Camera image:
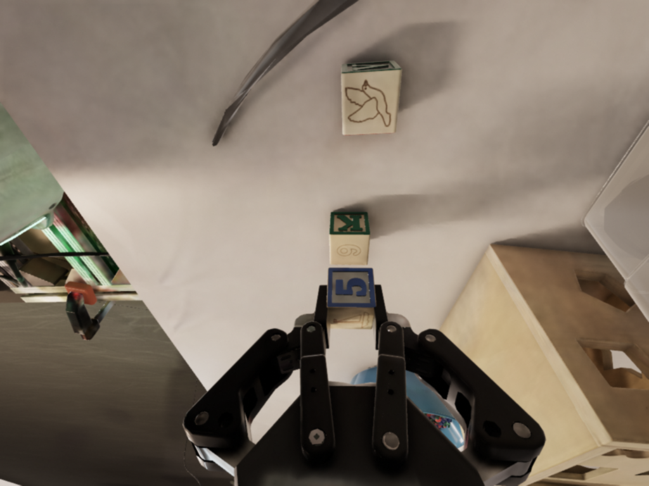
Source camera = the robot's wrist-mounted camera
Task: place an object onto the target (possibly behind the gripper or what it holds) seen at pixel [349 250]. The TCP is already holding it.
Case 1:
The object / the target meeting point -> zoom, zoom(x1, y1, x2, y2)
zoom(300, 210, 430, 340)
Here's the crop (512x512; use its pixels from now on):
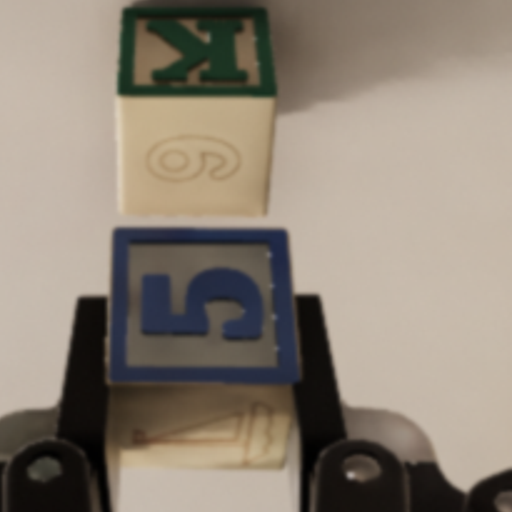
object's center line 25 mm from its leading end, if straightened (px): (200, 391)
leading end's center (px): (197, 276)

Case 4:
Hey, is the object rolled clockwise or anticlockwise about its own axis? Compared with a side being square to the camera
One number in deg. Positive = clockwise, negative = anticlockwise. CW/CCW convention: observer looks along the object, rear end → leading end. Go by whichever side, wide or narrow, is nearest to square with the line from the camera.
+2.1
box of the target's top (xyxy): [114, 94, 279, 219]
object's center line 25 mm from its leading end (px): (200, 406)
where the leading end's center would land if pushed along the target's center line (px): (195, 187)
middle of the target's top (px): (194, 159)

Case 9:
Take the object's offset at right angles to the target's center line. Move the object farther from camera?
No
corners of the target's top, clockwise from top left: (114, 94), (279, 95), (268, 219), (118, 217)

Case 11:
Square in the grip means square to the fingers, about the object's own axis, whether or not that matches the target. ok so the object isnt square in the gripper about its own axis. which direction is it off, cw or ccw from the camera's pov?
cw

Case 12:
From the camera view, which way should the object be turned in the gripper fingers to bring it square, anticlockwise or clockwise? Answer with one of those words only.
anticlockwise

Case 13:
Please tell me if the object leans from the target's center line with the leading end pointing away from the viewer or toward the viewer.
toward
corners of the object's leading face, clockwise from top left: (110, 225), (289, 226), (274, 321), (116, 320)
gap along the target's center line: 23 mm
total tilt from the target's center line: 10.3°
